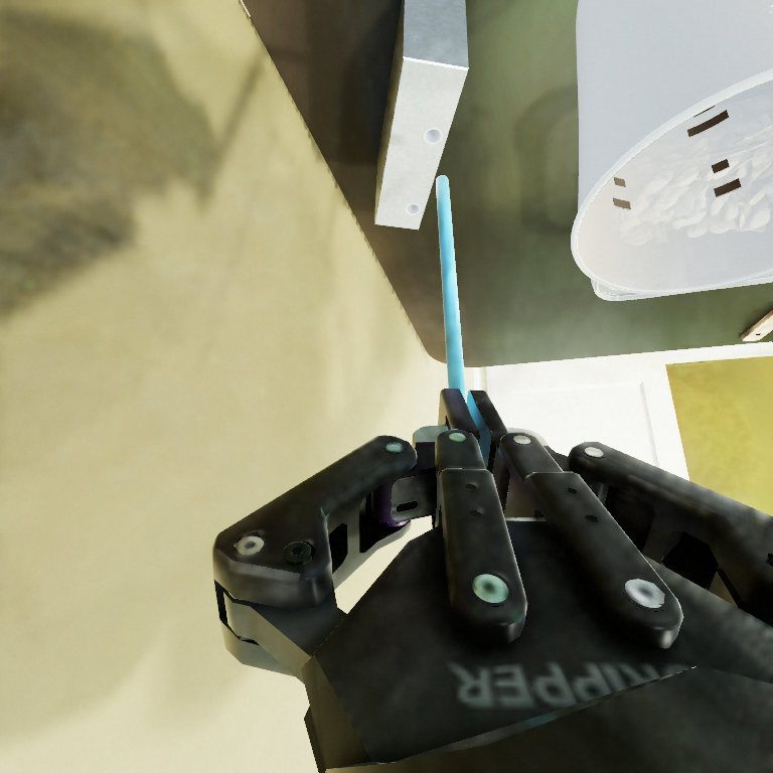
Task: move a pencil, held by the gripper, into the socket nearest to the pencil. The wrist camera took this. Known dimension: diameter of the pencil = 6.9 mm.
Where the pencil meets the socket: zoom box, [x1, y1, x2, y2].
[360, 110, 520, 270]
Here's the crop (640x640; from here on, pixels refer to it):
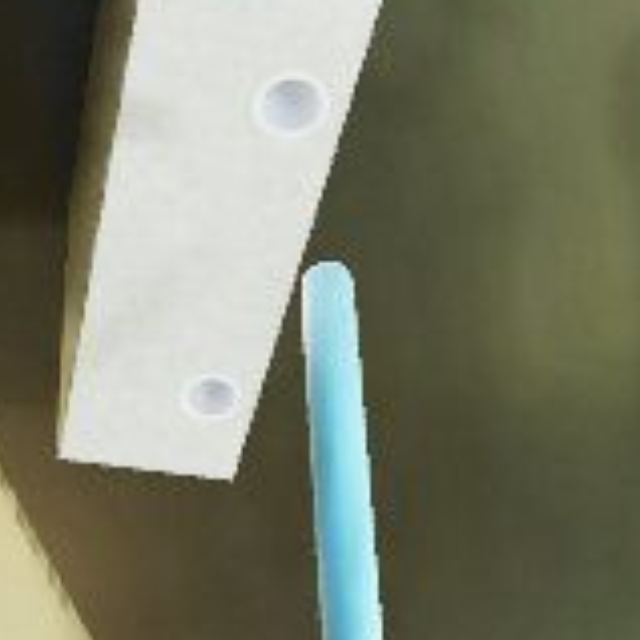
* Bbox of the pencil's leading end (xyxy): [301, 258, 352, 303]
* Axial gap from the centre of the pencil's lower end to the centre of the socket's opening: 27.6 mm
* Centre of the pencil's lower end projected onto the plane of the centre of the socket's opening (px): (324, 131)
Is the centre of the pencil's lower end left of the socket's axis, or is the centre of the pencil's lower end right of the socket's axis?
Right
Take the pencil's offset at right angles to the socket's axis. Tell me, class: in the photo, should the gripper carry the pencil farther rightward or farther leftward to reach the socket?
It should carry it farther leftward.
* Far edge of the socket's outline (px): (291, 132)
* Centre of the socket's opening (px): (291, 105)
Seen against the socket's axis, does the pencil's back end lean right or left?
Right
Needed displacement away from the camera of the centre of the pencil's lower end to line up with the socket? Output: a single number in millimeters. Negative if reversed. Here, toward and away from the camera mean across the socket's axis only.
-4.5
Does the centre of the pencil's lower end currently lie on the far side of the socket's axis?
Yes
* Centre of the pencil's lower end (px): (326, 281)
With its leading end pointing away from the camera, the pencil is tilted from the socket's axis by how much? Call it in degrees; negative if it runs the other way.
7.4
